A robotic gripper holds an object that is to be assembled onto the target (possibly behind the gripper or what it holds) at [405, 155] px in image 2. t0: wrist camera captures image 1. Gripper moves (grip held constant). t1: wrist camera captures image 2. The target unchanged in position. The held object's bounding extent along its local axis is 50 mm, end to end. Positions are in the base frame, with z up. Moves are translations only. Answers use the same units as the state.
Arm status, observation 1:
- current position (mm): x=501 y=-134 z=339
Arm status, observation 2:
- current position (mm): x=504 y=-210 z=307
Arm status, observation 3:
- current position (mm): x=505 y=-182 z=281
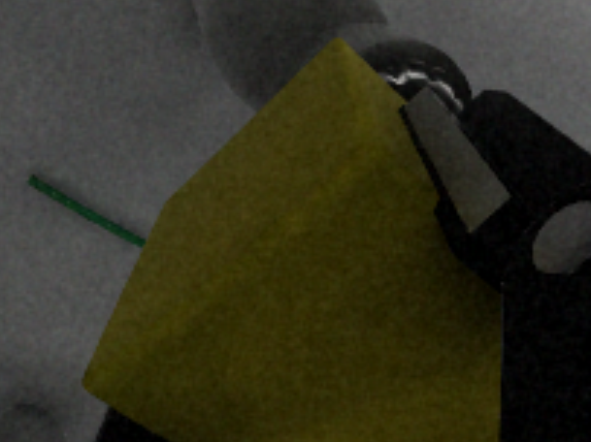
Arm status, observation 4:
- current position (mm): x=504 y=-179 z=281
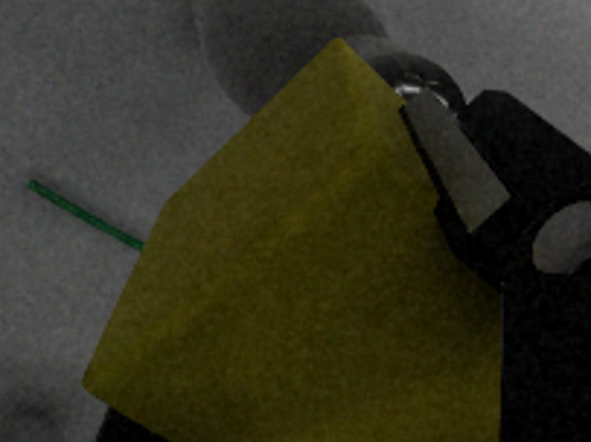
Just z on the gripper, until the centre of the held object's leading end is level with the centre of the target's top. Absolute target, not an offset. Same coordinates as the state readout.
x=504 y=-179 z=271

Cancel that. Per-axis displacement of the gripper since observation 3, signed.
x=-1 y=3 z=0
